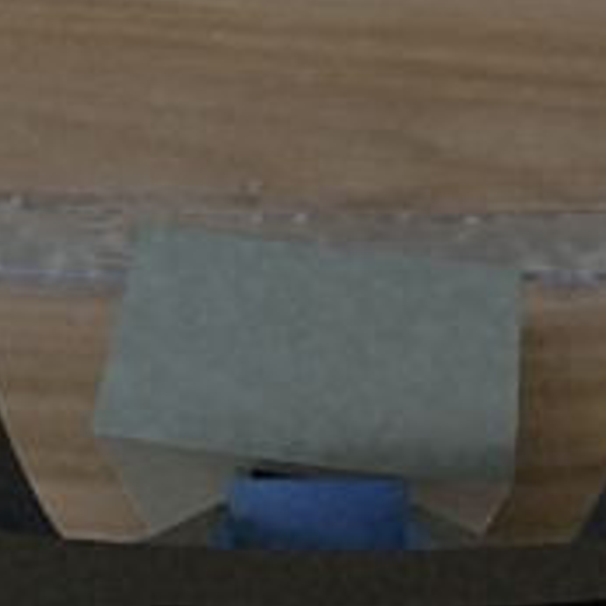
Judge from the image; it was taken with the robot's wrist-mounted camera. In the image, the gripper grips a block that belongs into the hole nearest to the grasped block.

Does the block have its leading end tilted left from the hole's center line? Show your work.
Leading end at (319, 500)
10 mm back along its center line: (319, 561)
If it were straight, that would be at (311, 561)
The difference has a component of 8.2 px right
At about 6.64 px/mm, that's 8.2 / 6.64 = 1.2 mm
Its tail end leans asin(1.2 / 10) = 7° that way, so its leading end points left
Answer: yes
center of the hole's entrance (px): (319, 499)
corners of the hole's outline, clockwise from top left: (234, 465), (406, 486), (394, 527), (244, 509)
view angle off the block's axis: 75 deg
